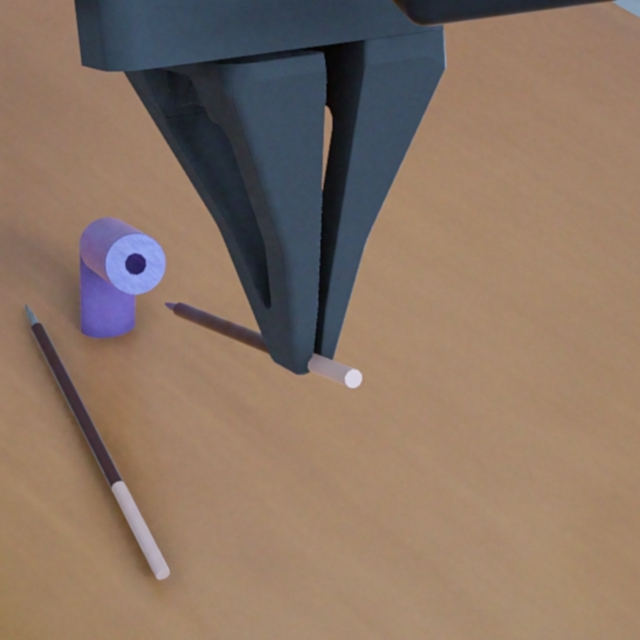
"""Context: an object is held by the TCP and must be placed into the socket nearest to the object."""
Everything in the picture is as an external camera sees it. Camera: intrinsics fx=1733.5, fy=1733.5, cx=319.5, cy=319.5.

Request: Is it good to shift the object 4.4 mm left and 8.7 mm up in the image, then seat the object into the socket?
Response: No. Swing the object's rear end 7° left, pivoting on its leading end. Then make that move, and slide it straight in.

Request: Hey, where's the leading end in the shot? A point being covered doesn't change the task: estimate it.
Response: [165, 303]

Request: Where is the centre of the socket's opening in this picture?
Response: [135, 264]

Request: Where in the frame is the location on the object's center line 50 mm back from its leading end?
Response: [231, 330]

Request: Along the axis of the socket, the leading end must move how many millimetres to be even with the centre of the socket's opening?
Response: Unclear from nearly end-on: roughly 5 to 54 mm. A look from the side would settle it.

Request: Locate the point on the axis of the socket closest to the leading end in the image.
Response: [148, 272]

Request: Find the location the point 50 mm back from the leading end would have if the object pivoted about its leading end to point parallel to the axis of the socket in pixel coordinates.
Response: [209, 334]

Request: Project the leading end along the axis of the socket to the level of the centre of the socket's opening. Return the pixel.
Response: [151, 294]
